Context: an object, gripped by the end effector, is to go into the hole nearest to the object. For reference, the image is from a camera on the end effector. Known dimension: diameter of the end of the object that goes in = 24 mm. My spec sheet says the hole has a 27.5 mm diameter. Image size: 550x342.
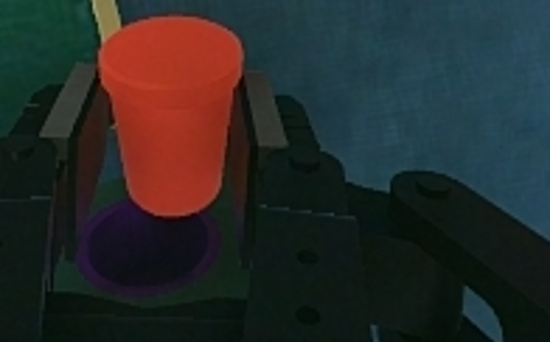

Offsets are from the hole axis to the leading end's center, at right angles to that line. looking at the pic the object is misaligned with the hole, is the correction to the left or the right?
to the left
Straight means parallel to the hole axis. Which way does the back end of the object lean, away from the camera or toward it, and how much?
Toward the camera, 5 degrees.
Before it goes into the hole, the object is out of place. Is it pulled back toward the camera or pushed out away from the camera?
Pulled back
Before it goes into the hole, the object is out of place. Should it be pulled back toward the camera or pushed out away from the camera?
Pushed out
